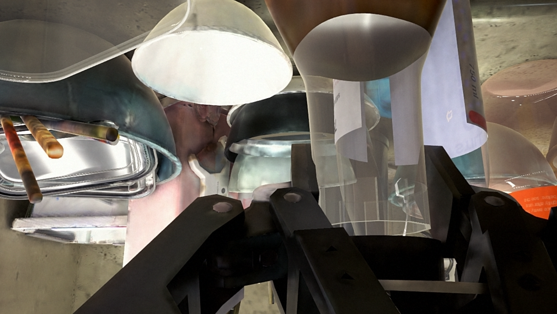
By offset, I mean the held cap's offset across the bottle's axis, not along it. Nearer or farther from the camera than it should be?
farther
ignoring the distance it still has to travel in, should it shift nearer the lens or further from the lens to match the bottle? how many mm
nearer the lens, 5 mm
